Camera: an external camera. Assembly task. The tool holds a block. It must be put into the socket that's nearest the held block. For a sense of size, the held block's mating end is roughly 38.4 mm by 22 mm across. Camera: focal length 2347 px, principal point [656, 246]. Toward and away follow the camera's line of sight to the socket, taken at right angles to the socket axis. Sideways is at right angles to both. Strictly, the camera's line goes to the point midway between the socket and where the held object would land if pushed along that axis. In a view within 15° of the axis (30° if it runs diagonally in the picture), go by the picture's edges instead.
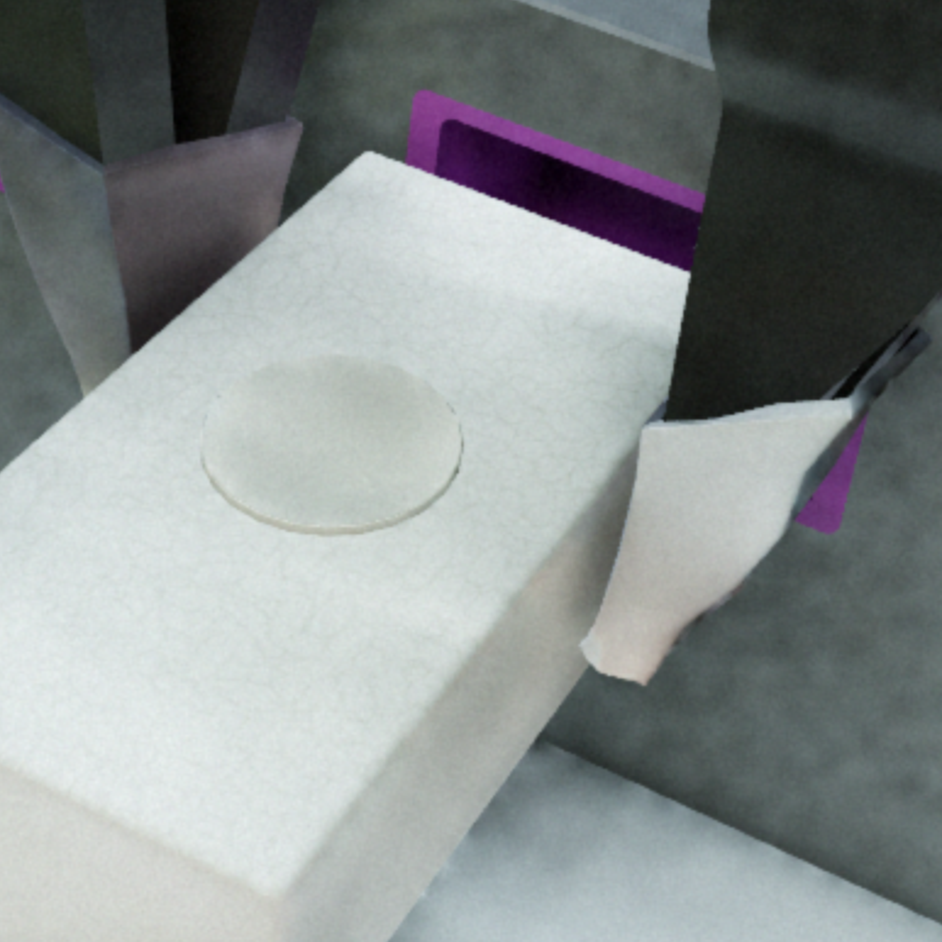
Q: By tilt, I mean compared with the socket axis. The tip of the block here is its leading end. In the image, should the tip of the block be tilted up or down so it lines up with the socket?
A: down
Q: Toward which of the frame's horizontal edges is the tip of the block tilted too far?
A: Toward the top edge
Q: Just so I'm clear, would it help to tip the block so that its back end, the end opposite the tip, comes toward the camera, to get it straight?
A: Yes
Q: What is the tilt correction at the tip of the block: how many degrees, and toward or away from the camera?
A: 5° away from the camera
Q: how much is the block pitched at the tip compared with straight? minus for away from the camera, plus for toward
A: +5°
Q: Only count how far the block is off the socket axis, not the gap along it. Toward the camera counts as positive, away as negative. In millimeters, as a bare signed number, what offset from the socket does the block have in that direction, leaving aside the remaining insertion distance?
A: -2.2
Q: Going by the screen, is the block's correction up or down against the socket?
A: The correction is down on the screen.
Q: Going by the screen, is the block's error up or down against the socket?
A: The error is up on the screen.
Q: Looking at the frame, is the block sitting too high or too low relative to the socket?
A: Too high
